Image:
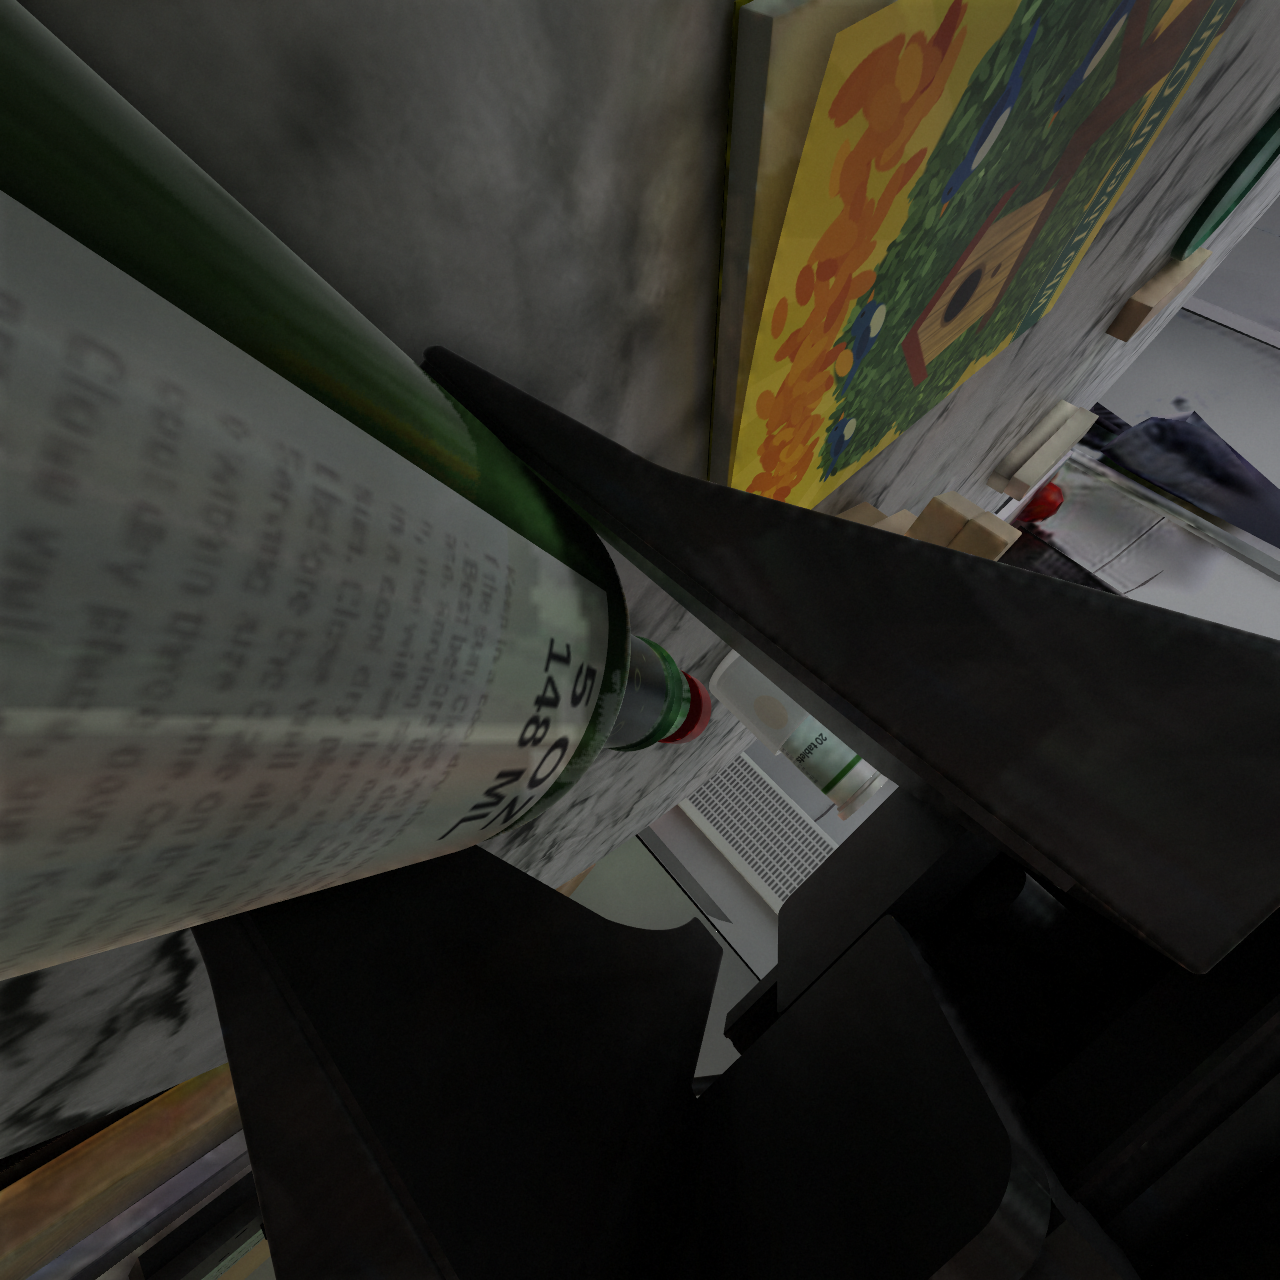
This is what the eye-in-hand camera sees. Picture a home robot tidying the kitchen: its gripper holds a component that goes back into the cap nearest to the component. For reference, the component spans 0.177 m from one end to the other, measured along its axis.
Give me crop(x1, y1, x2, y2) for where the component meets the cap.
crop(480, 530, 790, 840)
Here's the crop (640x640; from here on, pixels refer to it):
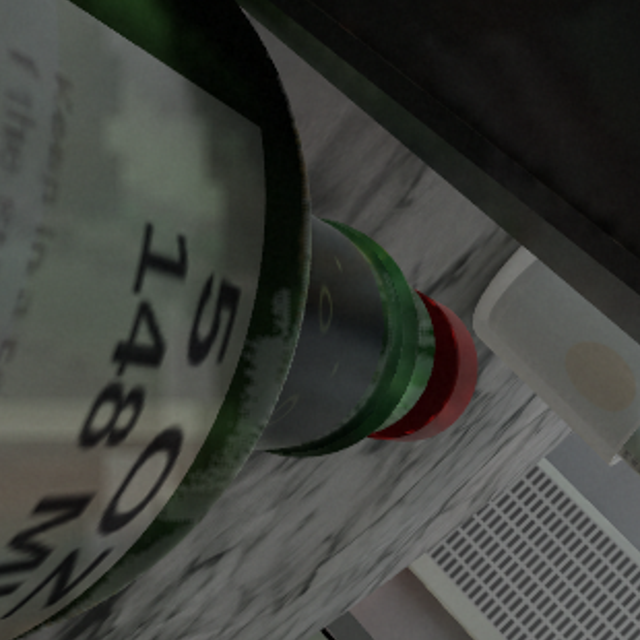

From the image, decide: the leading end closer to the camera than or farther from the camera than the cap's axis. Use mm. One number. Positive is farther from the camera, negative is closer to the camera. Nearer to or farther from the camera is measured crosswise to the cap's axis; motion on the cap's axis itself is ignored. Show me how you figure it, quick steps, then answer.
Leading end at (349, 347), cap at (383, 360)
Gap along the axis ≈ 27.1 mm
Pushed straight in, it lands at (406, 365)
Its miss has a component of 24.3 px closer to the camera
Scale that way ≈ 6.43 px/mm
Offset = 24.3 / 6.43 = 3.8 mm
So: -3.8

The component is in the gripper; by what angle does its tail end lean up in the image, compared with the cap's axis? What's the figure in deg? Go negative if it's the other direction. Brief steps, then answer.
Leading end at (349, 347)
50 mm back along its center line: (174, 304)
If it were straight, that would be at (171, 290)
The difference has a component of 12.8 px down in the image
At about 11.46 px/mm, that's 12.8 / 11.46 = 1.1 mm
Its tail end leans asin(1.1 / 50) = 1° that way, so its leading end points up in the image
So: -1
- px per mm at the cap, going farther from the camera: 6.4
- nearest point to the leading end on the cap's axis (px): (322, 341)
